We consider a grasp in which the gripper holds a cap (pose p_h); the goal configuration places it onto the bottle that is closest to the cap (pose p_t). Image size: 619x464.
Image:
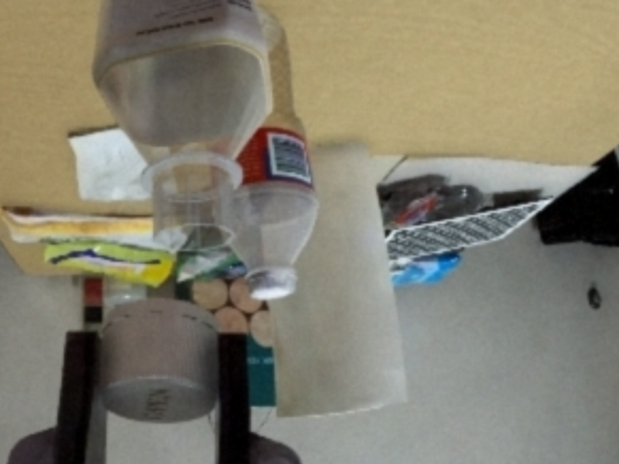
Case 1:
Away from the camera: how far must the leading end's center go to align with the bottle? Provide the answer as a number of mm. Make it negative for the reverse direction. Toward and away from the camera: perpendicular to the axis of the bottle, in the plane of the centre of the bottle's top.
+12
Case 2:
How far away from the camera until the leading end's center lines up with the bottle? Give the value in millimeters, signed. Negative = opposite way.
+12
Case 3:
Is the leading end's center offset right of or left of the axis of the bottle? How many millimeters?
left, 10 mm
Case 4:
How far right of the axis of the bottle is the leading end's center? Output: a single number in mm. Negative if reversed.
-10
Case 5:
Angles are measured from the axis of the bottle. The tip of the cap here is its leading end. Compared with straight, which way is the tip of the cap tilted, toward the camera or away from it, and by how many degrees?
Away from the camera, 20.4°
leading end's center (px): (161, 330)
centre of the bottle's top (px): (194, 238)
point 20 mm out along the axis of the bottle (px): (197, 303)
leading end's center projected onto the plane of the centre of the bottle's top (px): (159, 225)
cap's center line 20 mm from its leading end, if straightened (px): (163, 405)
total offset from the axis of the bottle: 16 mm
